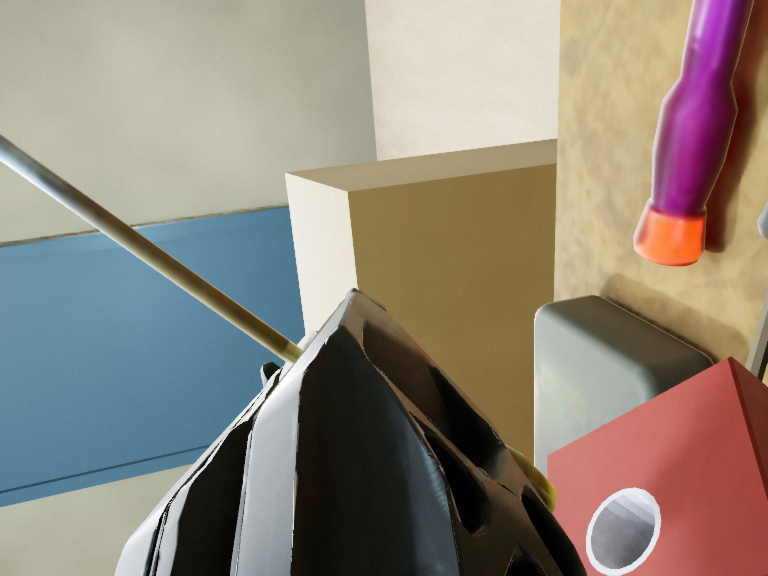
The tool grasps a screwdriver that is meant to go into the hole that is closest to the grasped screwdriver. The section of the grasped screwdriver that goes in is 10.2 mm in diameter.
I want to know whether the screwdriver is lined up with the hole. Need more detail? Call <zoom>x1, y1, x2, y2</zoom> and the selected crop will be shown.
<zoom>510, 346, 740, 576</zoom>
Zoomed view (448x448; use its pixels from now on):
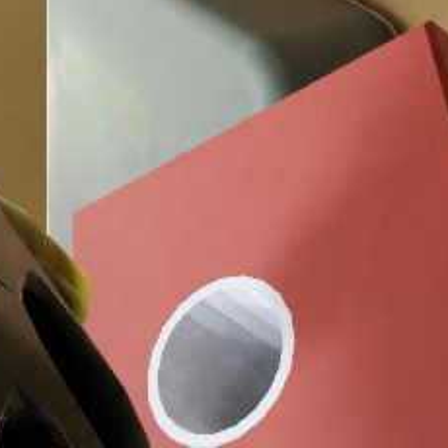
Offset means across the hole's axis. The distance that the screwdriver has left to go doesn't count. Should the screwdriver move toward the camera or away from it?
away
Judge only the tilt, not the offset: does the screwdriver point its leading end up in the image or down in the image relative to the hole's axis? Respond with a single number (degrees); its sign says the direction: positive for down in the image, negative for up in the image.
-1
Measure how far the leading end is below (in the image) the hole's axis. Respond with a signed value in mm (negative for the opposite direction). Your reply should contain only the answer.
4.1
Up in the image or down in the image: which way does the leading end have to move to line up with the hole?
Up
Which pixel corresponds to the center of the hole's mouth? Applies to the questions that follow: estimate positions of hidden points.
[217, 359]
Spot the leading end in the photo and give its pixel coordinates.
[49, 313]
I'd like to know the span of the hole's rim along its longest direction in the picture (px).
155
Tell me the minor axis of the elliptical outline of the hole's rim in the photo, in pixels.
113
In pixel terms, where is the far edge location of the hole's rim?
[171, 329]
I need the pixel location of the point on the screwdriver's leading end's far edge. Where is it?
[20, 292]
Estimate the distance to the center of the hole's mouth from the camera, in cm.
11.9 cm
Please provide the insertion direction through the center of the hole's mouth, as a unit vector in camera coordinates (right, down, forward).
[0.77, 0.56, 0.30]
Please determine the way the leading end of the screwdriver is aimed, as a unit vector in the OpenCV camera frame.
[0.79, 0.54, 0.30]
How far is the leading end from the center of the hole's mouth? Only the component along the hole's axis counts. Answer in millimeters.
16.4 mm
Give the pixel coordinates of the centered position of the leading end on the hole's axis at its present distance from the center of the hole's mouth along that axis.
[66, 255]
